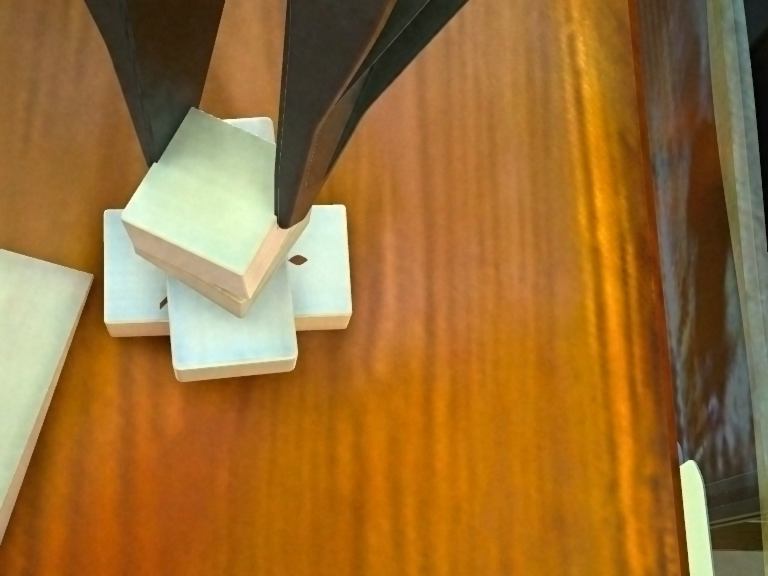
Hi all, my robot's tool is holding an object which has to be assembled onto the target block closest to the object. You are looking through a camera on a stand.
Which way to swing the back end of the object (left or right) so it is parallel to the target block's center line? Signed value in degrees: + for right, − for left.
6
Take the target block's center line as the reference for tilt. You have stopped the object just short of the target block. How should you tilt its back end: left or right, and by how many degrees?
Right, 6°
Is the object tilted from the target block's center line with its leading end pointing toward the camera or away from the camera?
toward
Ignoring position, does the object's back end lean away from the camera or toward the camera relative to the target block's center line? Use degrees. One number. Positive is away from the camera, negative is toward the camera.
6
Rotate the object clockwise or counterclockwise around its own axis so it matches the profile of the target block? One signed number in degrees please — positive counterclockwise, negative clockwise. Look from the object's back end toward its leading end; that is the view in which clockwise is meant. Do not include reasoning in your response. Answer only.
-4
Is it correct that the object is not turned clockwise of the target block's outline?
Yes
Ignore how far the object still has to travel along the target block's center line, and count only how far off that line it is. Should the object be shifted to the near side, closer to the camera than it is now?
No
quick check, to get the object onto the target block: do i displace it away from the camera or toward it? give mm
away from the camera, 3.0 mm
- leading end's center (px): [223, 217]
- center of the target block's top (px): [222, 215]
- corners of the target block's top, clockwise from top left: [202, 128], [316, 197], [244, 305], [126, 232]
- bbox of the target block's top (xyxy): [126, 128, 316, 305]
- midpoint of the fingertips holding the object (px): [229, 196]
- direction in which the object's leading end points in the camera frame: [-0.01, 0.36, 0.93]
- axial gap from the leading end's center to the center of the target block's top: 6.9 mm
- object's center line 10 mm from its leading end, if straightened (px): [223, 201]
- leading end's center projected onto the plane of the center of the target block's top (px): [223, 227]
